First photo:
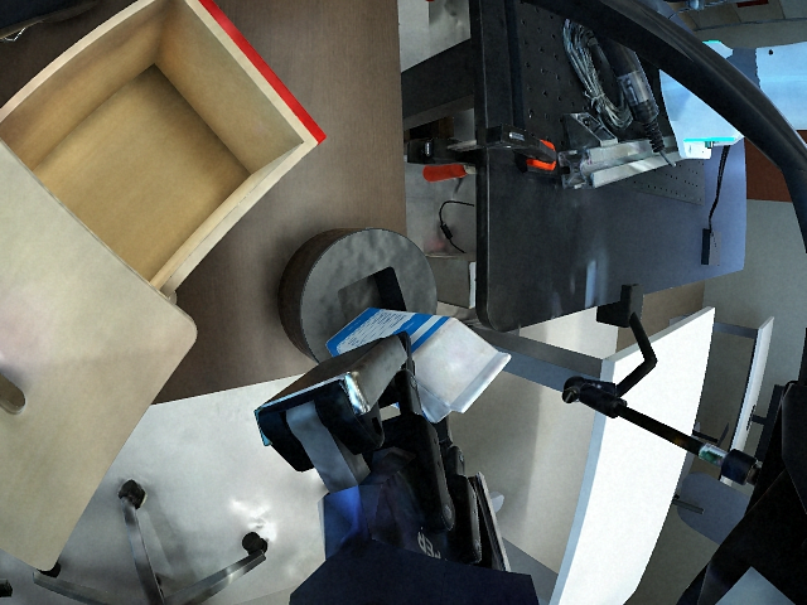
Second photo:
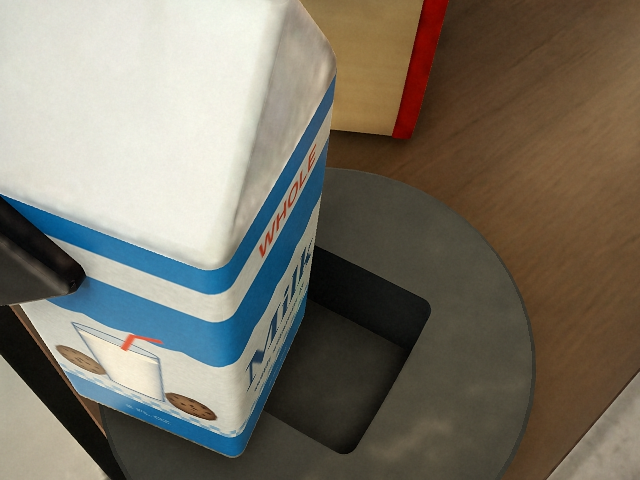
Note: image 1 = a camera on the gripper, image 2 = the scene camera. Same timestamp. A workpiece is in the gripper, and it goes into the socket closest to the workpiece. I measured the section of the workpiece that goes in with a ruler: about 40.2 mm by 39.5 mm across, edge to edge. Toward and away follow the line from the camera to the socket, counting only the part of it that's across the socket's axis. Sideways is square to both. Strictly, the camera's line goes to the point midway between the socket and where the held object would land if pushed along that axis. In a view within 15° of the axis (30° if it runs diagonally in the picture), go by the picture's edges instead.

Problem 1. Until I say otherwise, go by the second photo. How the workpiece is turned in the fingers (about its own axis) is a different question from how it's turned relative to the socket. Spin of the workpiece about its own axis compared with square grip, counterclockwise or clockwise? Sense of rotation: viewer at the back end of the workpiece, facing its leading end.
Clockwise
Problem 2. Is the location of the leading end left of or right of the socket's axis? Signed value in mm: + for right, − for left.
-27.1
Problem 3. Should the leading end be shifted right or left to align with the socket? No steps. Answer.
Right
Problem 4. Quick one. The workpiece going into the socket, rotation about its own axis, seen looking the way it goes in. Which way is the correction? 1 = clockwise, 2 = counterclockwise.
1
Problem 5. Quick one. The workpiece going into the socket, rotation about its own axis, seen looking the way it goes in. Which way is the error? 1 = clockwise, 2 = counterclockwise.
2
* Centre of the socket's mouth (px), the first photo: [375, 307]
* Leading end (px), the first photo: [361, 348]
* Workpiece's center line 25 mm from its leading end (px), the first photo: [383, 354]
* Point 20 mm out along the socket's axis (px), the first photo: [391, 313]
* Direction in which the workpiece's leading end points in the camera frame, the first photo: [-0.60, -0.05, 0.80]
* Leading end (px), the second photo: [196, 350]
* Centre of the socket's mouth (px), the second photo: [314, 333]
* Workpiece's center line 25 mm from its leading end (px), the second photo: [186, 296]
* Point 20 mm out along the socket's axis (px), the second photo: [310, 292]
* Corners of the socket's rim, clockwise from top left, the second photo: [285, 230], [438, 304], [349, 461], [185, 363]
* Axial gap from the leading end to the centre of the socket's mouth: 4.2 mm
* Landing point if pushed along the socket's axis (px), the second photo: [199, 358]
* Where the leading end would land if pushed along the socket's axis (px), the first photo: [358, 346]
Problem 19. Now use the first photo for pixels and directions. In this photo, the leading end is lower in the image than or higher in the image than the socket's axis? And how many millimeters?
27.1 mm lower
